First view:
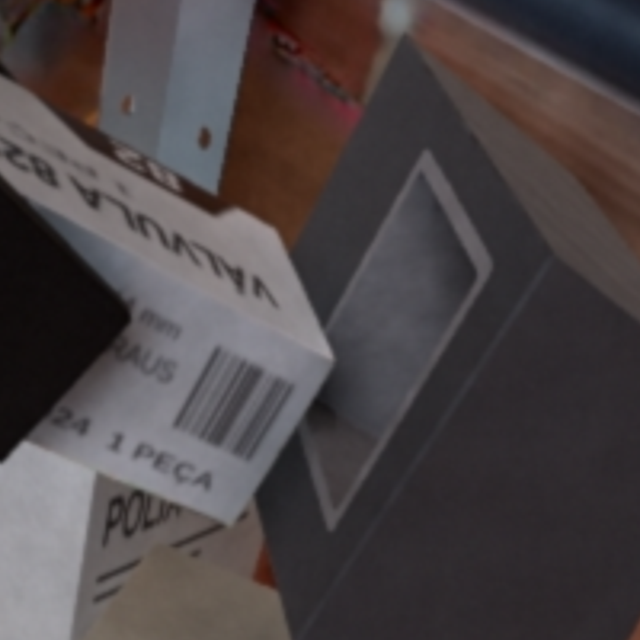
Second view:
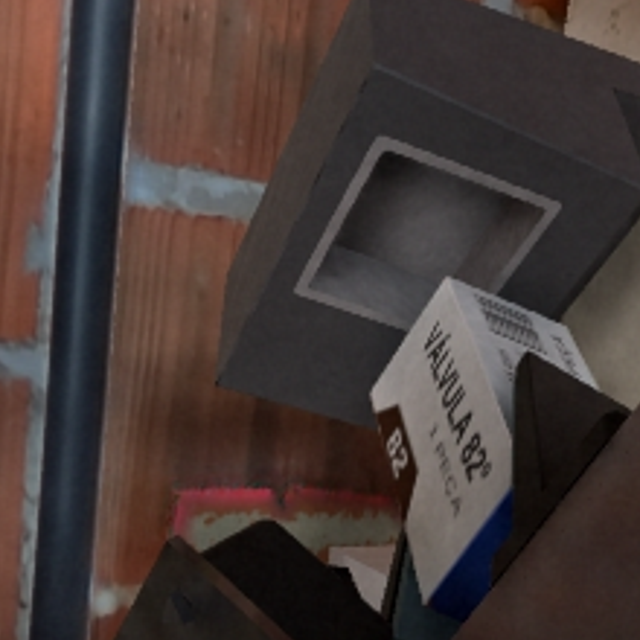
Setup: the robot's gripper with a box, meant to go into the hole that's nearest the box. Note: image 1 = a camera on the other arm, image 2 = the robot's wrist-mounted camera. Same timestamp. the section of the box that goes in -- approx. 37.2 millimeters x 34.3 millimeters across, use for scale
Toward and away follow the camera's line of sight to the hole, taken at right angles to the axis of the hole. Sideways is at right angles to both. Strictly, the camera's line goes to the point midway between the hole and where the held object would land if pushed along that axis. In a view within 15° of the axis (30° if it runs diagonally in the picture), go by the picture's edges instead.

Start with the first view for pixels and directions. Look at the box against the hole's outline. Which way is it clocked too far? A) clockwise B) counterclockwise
A
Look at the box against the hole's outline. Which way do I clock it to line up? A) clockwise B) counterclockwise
B
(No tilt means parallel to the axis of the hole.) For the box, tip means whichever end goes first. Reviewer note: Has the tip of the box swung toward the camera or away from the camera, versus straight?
The tip has swung 13° away from the camera.
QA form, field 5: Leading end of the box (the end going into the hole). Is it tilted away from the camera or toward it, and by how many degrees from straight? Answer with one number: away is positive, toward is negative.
13°
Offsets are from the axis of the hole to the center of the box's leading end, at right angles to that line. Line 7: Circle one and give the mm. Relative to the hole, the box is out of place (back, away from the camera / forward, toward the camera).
Back, away from the camera, 24.6 mm
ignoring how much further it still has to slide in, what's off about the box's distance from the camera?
it's too far
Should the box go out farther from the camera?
No
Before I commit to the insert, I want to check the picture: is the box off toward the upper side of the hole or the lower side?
It's off toward the lower side in the picture.
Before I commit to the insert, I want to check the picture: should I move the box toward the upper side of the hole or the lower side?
Move it toward the upper side in the picture.
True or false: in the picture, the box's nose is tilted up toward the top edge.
True
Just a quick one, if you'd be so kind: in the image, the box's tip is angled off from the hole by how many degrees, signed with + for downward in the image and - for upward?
-3°
